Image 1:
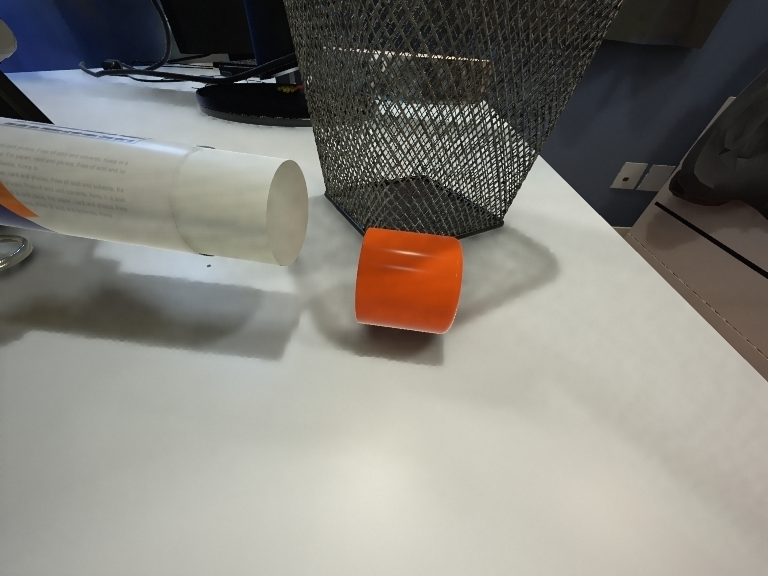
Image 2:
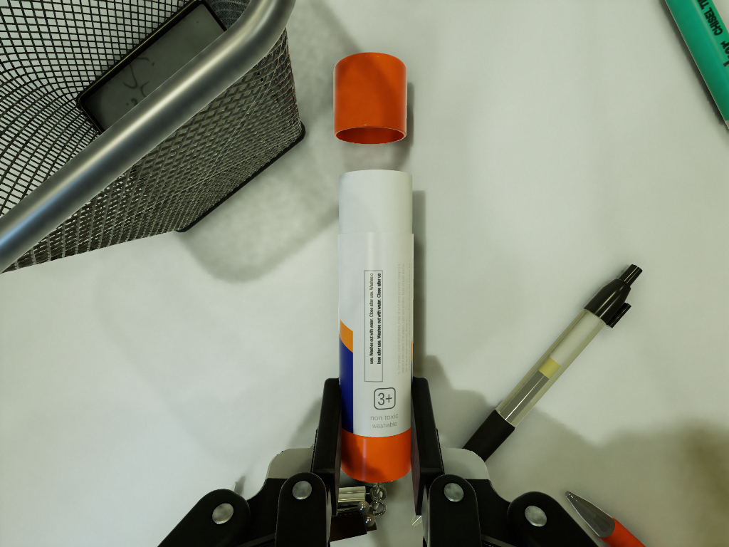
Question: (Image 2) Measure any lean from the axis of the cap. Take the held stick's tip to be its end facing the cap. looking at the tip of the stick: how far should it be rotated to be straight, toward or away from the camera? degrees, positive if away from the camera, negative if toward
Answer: -2.3°
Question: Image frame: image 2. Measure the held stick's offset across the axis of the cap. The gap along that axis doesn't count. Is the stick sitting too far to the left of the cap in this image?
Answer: No
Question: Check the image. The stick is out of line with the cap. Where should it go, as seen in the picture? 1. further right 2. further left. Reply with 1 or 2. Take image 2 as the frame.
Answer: 2
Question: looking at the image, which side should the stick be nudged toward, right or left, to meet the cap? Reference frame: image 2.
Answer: left
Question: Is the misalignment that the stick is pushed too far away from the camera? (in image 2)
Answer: No
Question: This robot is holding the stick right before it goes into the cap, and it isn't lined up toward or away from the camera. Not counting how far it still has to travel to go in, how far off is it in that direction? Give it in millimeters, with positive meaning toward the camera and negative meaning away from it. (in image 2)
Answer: +18 mm
